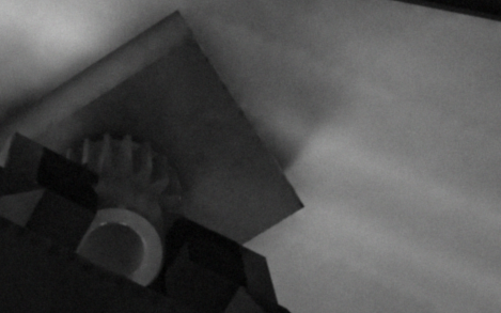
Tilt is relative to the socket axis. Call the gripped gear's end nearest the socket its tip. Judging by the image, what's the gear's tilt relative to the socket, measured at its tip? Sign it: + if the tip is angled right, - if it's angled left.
5°
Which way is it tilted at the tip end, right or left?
right
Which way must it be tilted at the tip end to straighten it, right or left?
left
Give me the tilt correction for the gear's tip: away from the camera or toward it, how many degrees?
Toward the camera, 2°
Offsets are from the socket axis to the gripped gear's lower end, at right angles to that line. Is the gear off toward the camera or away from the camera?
toward the camera
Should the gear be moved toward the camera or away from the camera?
away from the camera
